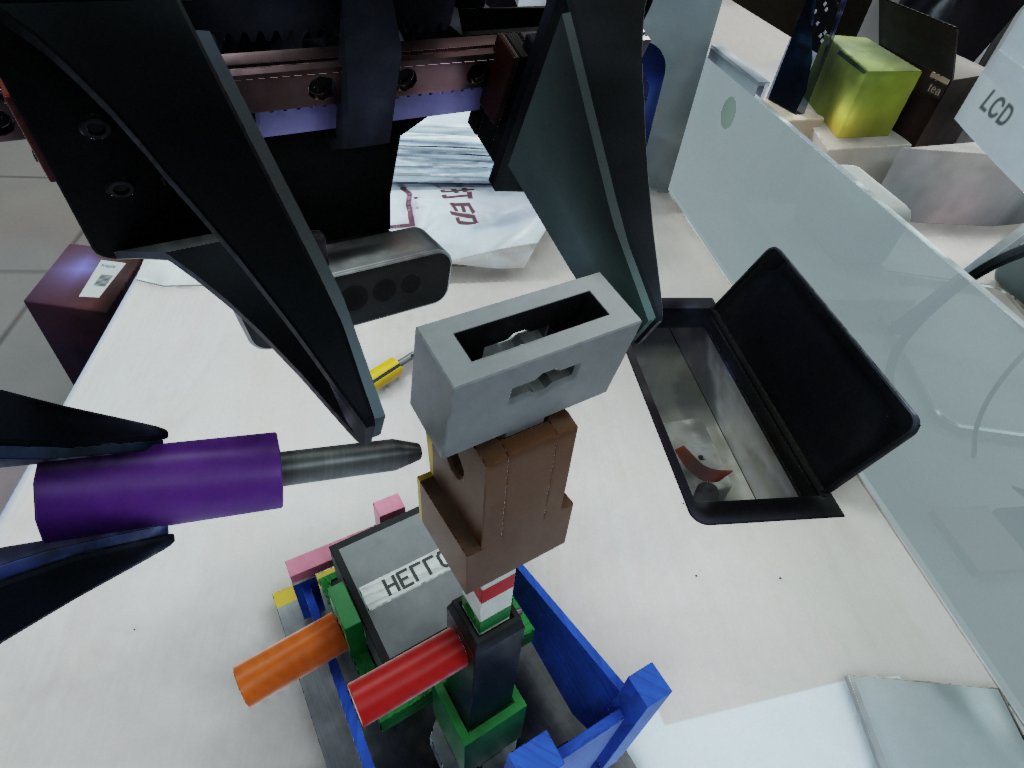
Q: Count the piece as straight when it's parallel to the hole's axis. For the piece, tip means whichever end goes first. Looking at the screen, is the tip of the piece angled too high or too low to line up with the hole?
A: Too low
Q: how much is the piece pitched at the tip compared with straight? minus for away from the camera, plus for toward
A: -3.6°
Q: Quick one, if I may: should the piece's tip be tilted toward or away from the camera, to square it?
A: Toward
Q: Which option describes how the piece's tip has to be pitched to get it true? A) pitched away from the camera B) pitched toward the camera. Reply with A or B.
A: B
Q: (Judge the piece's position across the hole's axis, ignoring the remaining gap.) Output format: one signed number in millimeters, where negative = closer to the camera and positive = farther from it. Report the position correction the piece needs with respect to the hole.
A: 3
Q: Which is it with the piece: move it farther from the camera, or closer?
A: Move it farther from the camera, 3 mm.
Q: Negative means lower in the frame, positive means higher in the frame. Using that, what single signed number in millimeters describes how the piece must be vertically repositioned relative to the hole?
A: -5 mm
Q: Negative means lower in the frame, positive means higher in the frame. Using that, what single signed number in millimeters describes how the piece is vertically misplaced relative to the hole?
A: +5 mm
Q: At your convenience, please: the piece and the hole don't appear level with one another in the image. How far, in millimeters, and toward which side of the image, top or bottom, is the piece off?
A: Toward the top, 5 mm
